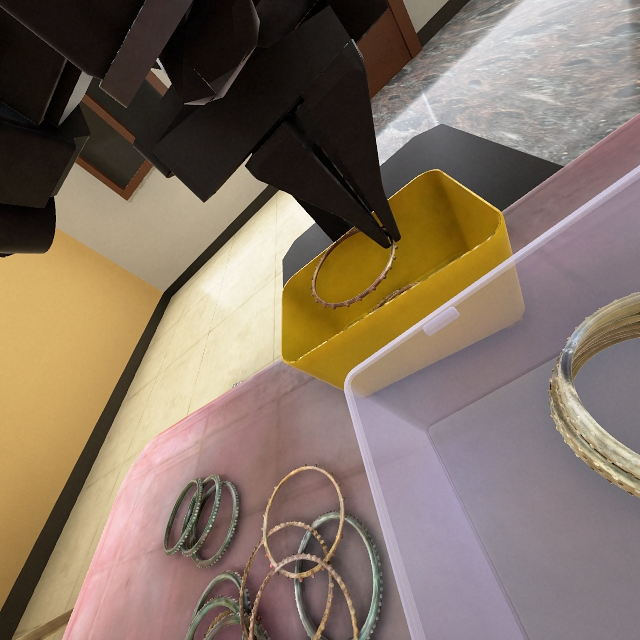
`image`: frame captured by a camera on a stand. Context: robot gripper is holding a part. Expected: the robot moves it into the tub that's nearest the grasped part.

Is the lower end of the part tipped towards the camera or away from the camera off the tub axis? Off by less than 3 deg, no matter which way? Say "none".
Away

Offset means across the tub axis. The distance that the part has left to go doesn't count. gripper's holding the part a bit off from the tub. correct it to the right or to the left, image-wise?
to the right

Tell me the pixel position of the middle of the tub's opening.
[359, 264]

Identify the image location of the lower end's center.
[351, 266]

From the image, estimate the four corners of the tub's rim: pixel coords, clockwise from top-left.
[283, 284], [432, 166], [512, 225], [282, 369]

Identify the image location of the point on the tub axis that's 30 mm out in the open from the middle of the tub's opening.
[327, 227]

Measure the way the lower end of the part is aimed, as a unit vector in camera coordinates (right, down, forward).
[0.61, 0.47, 0.63]

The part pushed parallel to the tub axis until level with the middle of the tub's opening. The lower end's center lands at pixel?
[353, 269]
